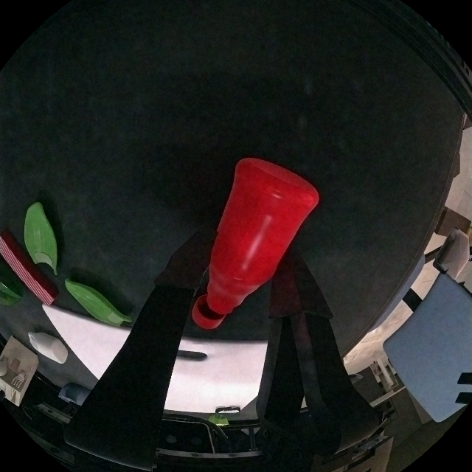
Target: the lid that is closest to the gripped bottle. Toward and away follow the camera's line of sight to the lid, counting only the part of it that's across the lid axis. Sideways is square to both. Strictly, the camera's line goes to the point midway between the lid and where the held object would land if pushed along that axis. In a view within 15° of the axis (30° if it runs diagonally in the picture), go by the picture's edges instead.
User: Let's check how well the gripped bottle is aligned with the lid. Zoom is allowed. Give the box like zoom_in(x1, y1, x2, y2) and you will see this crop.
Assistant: zoom_in(150, 200, 300, 350)
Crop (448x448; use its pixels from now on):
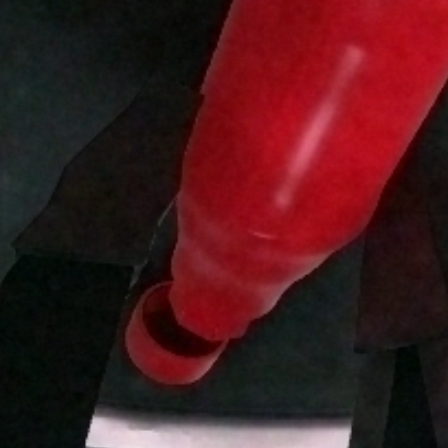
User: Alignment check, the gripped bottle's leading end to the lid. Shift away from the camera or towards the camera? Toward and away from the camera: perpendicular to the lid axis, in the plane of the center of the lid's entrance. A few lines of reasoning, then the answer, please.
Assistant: Leading end at [211, 305], lid at [184, 319]
Gap along the axis ≈ 17.8 mm
Pushed straight in, it lands at [182, 351]
Its miss has a component of 29.2 px towards the camera
Scale that way ≈ 3.93 px/mm
Offset = 29.2 / 3.93 = 7.4 mm
Final answer: Away
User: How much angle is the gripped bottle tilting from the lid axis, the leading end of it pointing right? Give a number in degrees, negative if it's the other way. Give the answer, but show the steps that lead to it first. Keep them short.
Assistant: Leading end at [211, 305]
50 mm back along its center line: [323, 73]
If it were straight, that would be at [344, 84]
The difference has a component of 23.3 px left
At about 7.91 px/mm, that's 23.3 / 7.91 = 2.9 mm
Its rear end leans asin(2.9 / 50) = 3° that way, so its leading end points right
Final answer: 3
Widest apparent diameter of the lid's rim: 84 px
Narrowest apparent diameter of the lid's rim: 65 px
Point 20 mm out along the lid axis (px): [217, 263]
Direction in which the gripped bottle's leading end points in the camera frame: [-0.33, 0.79, 0.52]
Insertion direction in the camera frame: [-0.38, 0.76, 0.53]
